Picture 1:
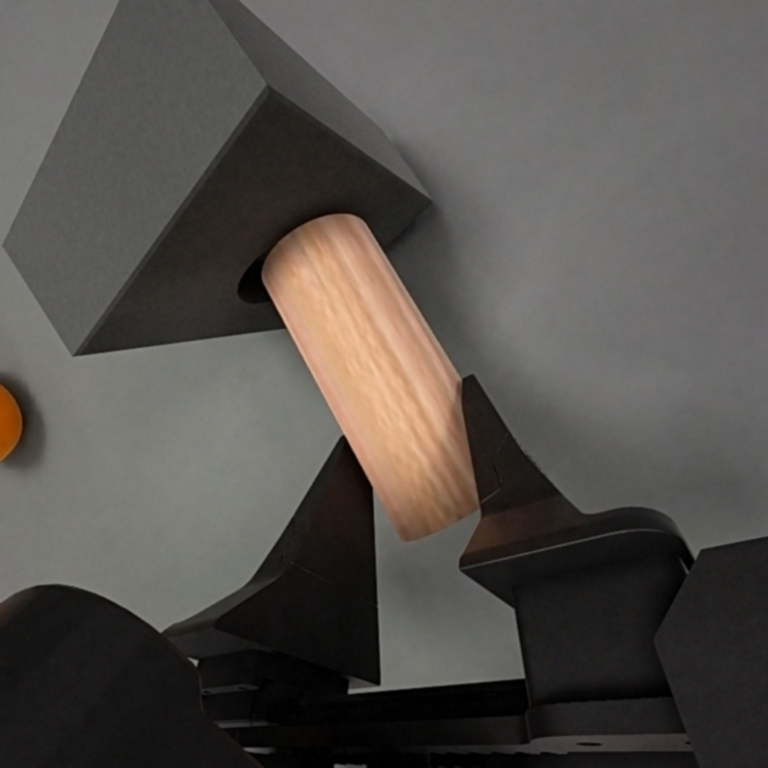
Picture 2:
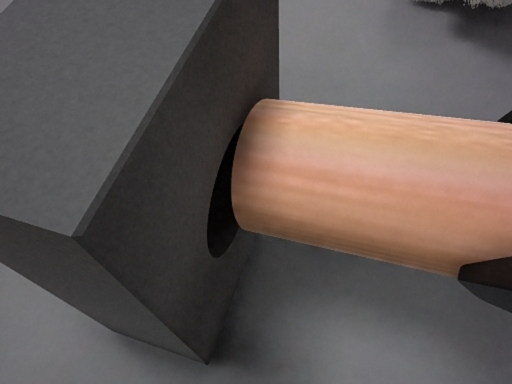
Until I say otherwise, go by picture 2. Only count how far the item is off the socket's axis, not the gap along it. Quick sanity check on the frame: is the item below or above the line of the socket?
Above

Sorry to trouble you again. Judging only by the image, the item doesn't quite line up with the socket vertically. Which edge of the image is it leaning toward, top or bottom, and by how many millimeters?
Top, 9.7 mm

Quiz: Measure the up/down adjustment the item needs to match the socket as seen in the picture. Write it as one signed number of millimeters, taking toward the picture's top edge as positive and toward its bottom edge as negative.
-9.7 mm

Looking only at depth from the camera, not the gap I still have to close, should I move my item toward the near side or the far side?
Toward the near side.

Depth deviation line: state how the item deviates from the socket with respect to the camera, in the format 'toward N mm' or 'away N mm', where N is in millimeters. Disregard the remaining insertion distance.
away 6.3 mm

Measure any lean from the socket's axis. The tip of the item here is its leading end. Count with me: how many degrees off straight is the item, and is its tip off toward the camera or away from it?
8 degrees, away from the camera.

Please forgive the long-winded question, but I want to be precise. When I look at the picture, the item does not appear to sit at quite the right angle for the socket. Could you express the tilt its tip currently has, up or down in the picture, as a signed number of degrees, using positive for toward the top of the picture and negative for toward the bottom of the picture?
-4°

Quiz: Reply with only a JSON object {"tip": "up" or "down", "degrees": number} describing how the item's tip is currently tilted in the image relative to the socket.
{"tip": "down", "degrees": 4}

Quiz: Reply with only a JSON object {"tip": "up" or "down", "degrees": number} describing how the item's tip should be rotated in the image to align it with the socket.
{"tip": "up", "degrees": 4}
